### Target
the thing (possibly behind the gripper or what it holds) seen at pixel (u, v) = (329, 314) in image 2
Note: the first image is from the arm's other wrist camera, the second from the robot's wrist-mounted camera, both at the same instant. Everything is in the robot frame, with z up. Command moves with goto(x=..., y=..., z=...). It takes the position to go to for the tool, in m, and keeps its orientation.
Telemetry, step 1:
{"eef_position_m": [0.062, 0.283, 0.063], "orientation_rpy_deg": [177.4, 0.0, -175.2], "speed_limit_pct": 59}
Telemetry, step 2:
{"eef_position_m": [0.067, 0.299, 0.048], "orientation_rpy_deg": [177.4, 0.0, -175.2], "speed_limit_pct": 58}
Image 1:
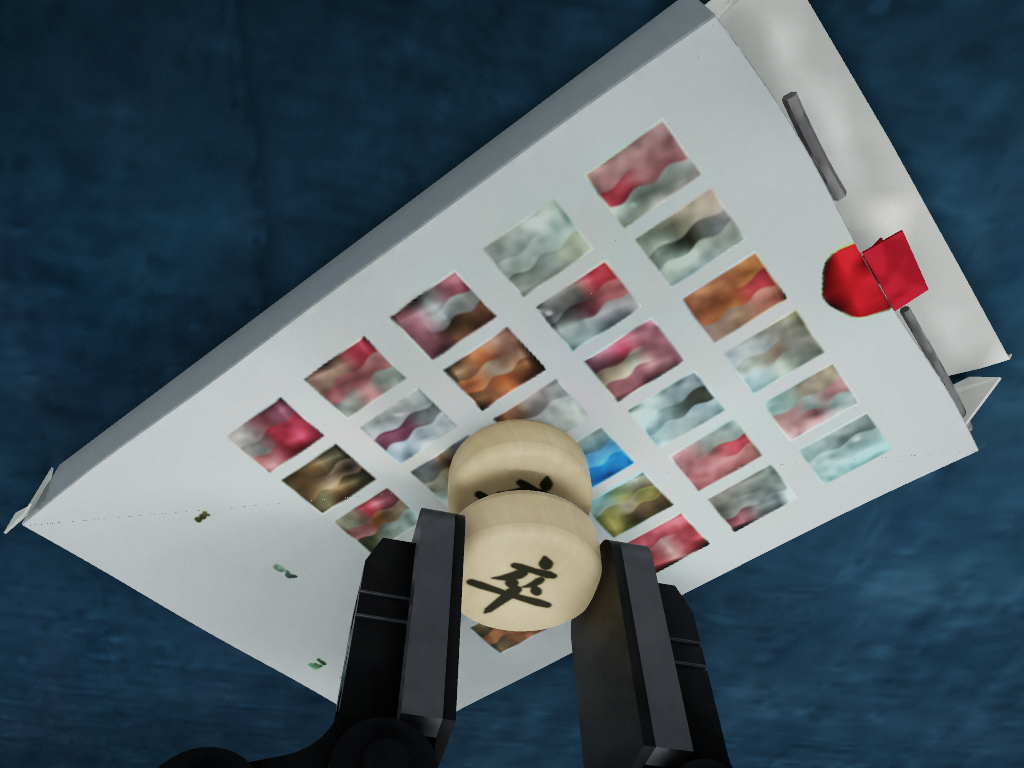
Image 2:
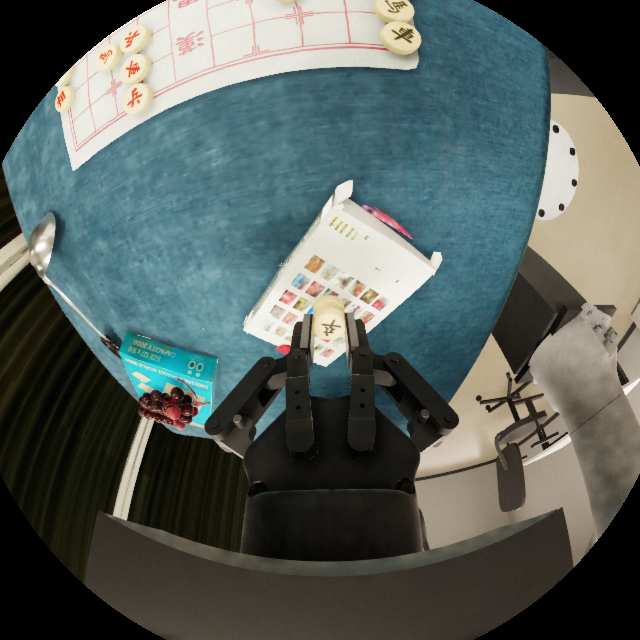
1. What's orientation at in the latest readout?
[177.4, 0.0, -175.2]
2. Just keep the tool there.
goto(x=0.067, y=0.299, z=0.048)
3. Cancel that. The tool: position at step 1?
[0.062, 0.283, 0.063]
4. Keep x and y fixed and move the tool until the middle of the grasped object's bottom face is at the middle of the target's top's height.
goto(x=0.067, y=0.299, z=0.041)
